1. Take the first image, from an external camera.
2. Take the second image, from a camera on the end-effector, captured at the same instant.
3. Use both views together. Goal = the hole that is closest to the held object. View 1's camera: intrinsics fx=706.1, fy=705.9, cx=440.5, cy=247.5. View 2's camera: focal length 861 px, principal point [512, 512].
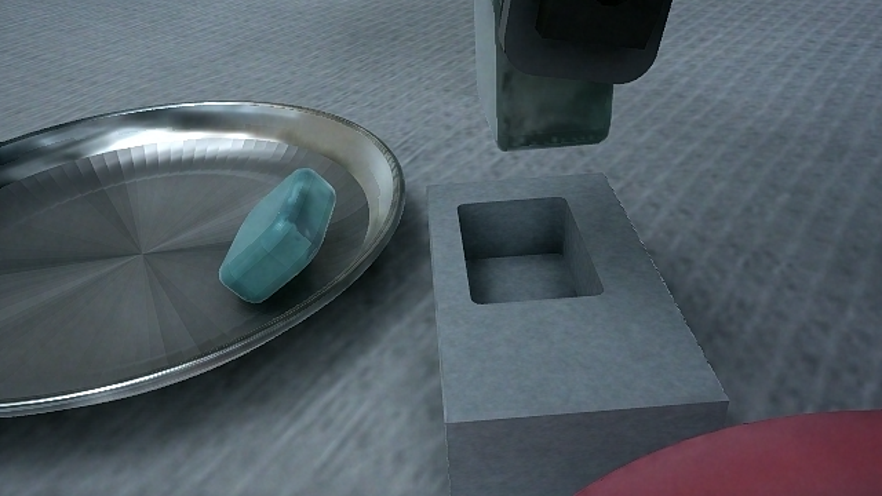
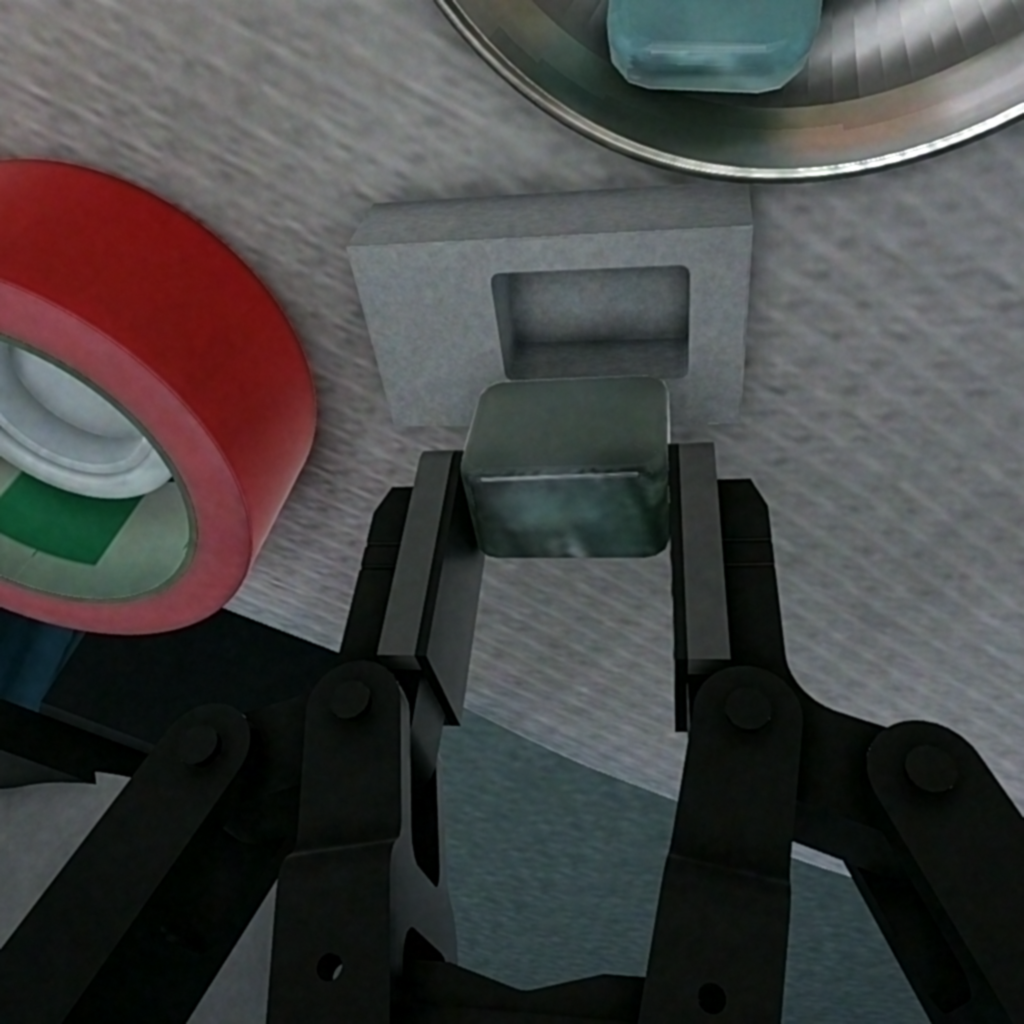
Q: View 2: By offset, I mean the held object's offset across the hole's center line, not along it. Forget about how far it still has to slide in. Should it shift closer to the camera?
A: Yes
